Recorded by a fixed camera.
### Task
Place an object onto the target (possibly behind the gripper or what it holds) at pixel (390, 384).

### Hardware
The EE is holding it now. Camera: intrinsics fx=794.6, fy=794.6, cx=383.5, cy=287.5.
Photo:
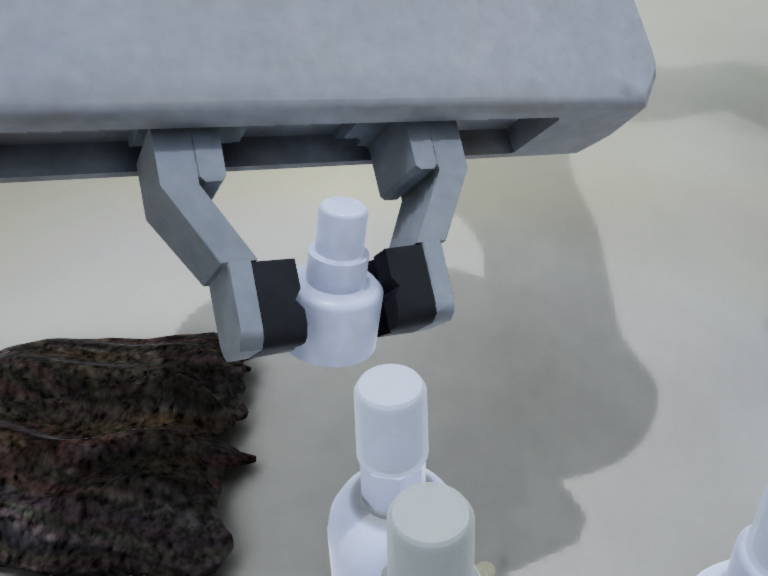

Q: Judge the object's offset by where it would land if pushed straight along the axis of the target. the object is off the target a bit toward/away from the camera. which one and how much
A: away, 3 mm
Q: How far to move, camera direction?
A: 3 mm toward the camera.
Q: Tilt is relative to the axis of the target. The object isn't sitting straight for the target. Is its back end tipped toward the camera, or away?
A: Away
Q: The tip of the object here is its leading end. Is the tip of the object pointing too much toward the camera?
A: Yes
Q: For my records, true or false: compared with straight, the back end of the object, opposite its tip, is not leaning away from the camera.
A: False
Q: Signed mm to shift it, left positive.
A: -14 mm
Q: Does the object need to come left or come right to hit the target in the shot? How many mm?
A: Right, 14 mm
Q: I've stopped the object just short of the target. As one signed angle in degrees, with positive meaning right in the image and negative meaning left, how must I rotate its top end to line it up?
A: -9°
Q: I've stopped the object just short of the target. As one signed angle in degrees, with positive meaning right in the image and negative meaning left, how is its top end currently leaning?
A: 9°
